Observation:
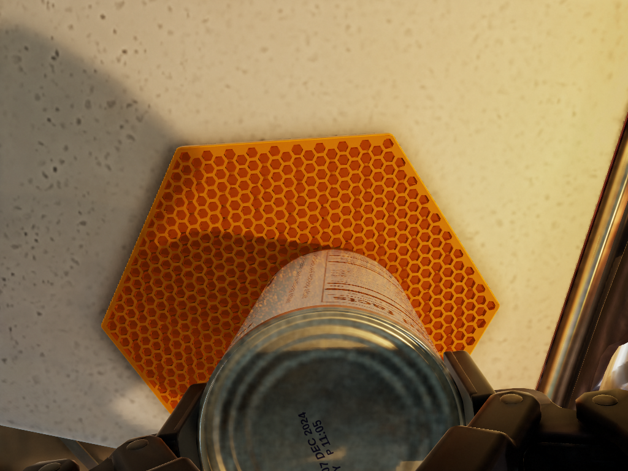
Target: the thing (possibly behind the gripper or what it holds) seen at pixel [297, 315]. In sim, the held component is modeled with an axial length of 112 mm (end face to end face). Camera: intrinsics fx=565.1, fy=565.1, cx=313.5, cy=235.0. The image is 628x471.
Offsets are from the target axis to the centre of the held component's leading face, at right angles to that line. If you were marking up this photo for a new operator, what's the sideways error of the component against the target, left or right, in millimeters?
Right, 18 mm

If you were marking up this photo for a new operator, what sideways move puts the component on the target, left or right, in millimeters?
Left, 18 mm

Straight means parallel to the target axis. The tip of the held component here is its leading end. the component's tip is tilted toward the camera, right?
no

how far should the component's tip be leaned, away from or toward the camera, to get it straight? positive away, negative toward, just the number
-7°

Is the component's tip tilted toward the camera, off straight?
No.
